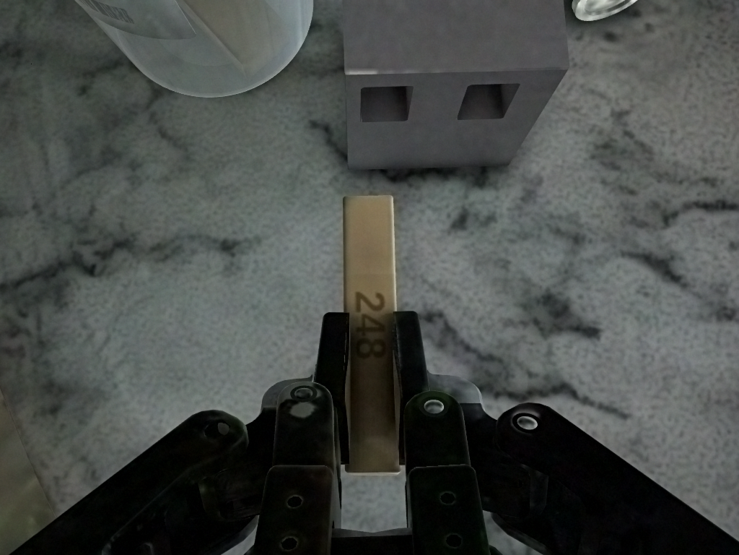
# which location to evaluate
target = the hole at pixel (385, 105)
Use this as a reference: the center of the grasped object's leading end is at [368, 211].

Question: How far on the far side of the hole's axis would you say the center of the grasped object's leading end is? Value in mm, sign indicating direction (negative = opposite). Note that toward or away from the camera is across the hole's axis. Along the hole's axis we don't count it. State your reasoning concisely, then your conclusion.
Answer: Leading end at [368, 211], hole at [385, 105]
Gap along the axis ≈ 39.0 mm
Pushed straight in, it lands at [364, 89]
Its miss has a component of 17.0 px closer to the camera
Scale that way ≈ 1.37 px/mm
Offset = 17.0 / 1.37 = 12.4 mm
=> -12.4
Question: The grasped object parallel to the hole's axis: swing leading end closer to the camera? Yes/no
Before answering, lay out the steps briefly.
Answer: If it were straight, the grasped object would be seen about 74° from end-on
It's seen about 68° from end-on
Its tail end leans 74 - 68 = 6° closer to the camera, so its leading end points farther from the camera
=> Yes
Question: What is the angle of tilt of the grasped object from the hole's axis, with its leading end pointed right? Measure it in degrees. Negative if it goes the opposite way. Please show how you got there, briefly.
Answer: Leading end at [368, 211]
50 mm back along its center line: [370, 379]
If it were straight, that would be at [374, 381]
The difference has a component of 4.2 px left
At about 3.57 px/mm, that's 4.2 / 3.57 = 1.2 mm
Its tail end leans asin(1.2 / 50) = 1° that way, so its leading end points right
=> 1
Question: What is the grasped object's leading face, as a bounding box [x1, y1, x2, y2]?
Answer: [342, 194, 393, 227]
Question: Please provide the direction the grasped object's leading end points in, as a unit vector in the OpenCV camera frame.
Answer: [-0.01, -0.96, 0.30]
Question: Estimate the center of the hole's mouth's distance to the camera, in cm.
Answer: 23.7 cm
